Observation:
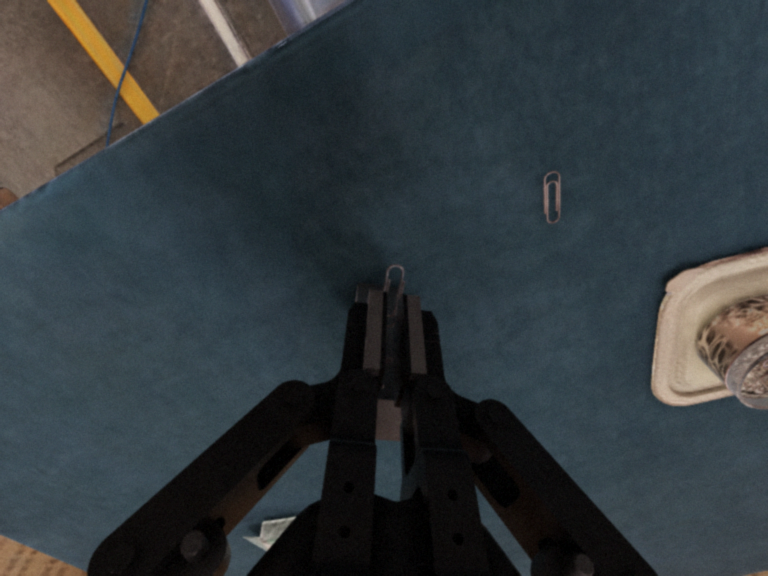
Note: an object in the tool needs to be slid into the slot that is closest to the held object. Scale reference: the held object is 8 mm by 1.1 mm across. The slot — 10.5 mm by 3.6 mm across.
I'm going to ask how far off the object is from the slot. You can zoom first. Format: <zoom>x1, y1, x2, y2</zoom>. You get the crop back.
<zoom>300, 240, 450, 390</zoom>
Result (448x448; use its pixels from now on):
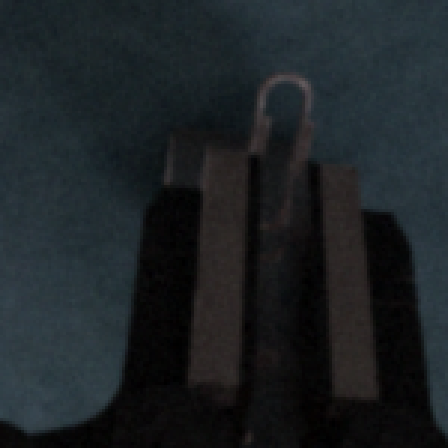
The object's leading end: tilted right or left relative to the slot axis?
right
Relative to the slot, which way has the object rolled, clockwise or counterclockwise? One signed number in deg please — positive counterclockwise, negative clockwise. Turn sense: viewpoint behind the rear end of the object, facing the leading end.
1
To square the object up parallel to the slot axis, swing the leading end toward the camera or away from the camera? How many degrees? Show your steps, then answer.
Leading end at [259, 262]
20 mm back along its center line: [282, 131]
If it were straight, that would be at [286, 142]
The difference has a component of 11.4 px away from the camera
At about 4.14 px/mm, that's 11.4 / 4.14 = 2.8 mm
Its rear end leans asin(2.8 / 20) = 8° that way, so its leading end points toward the camera
Answer: 8° away
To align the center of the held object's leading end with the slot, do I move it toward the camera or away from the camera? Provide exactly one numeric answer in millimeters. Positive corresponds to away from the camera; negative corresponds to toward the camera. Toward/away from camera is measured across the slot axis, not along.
2.1
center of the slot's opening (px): [238, 355]
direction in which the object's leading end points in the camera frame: [-0.15, 0.90, 0.42]
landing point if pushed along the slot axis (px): [236, 364]
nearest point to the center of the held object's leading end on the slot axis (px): [261, 253]
